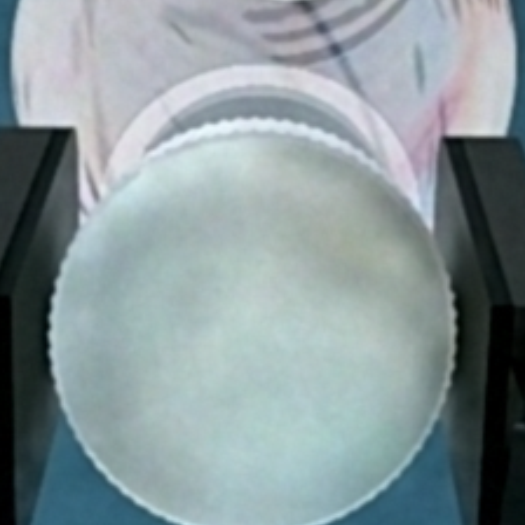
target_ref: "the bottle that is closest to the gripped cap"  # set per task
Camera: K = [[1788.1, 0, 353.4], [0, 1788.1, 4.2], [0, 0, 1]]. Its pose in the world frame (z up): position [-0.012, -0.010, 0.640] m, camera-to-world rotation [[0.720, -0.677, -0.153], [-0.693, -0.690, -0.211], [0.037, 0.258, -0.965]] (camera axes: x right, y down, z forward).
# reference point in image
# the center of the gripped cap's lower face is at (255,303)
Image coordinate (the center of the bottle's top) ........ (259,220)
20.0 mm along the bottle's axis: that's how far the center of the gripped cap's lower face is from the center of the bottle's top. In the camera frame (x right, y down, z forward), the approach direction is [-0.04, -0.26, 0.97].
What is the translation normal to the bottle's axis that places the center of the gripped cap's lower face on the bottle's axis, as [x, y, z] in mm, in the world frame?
[-0.1, -0.2, 0.0]
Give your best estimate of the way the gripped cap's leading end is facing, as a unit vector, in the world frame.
[-0.20, -0.19, -0.96]
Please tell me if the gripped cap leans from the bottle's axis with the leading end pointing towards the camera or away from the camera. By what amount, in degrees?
16 degrees away
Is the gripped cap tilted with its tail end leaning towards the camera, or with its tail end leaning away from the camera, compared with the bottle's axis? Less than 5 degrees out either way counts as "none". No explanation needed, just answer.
towards
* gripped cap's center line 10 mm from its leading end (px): (254,321)
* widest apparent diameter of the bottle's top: 325 px
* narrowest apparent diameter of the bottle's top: 300 px
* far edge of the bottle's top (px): (253,369)
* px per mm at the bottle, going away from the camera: 9.4
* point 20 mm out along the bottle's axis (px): (255,305)
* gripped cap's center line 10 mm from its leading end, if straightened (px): (253,353)
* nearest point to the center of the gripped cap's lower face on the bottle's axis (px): (255,305)
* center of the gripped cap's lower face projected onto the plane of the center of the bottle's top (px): (258,218)
